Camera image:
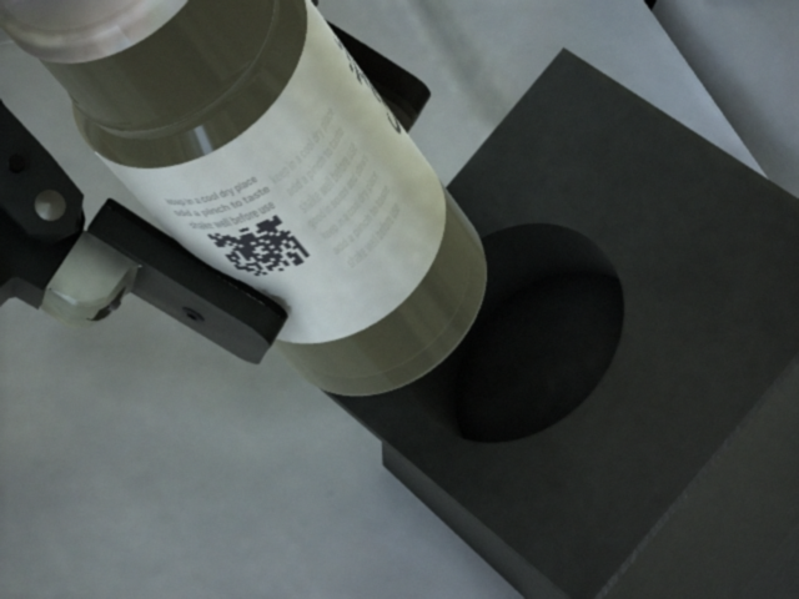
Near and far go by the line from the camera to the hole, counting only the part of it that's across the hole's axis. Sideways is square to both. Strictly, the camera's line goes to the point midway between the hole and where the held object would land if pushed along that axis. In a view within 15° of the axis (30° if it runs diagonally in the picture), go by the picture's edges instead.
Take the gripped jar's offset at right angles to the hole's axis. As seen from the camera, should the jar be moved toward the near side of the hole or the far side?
near

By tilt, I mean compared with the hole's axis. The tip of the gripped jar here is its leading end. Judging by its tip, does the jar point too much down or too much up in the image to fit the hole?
down

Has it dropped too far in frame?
Yes

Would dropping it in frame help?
No

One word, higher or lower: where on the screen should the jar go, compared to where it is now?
higher
